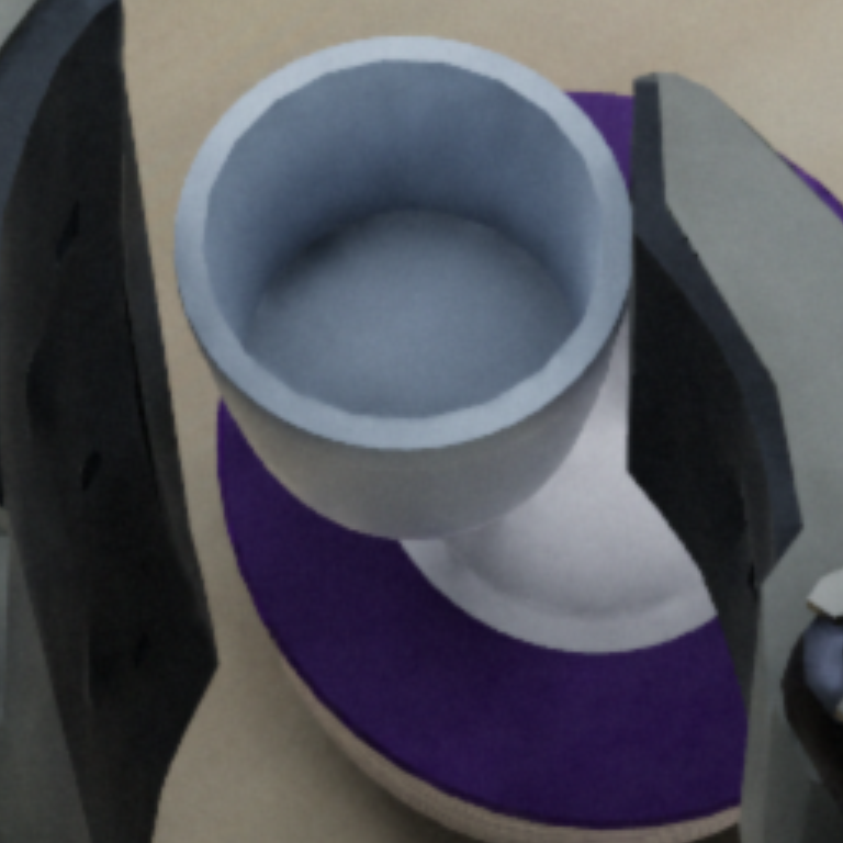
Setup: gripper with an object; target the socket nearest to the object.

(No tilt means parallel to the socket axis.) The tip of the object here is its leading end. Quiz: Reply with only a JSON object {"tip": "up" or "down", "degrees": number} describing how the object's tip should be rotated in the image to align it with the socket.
{"tip": "up", "degrees": 7.4}
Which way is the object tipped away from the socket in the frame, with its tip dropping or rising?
dropping
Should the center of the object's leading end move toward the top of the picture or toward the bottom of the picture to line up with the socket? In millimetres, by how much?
Up, 0.2 mm
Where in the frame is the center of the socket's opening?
(582, 426)
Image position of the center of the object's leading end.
(413, 376)
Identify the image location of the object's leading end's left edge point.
(241, 380)
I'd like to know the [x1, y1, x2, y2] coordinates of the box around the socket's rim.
[400, 252, 766, 615]
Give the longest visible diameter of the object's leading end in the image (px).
346 px
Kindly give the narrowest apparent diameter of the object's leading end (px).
323 px
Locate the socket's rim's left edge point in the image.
(400, 430)
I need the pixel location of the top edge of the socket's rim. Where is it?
(569, 252)
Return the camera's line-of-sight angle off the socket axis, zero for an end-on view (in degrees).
15.2°
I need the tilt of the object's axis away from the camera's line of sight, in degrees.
23.6°
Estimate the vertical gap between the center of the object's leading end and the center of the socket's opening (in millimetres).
15.5 mm
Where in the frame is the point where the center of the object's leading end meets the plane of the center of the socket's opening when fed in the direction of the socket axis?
(417, 432)
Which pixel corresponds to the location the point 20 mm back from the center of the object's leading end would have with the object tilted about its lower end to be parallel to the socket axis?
(406, 286)
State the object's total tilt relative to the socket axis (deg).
7.4°
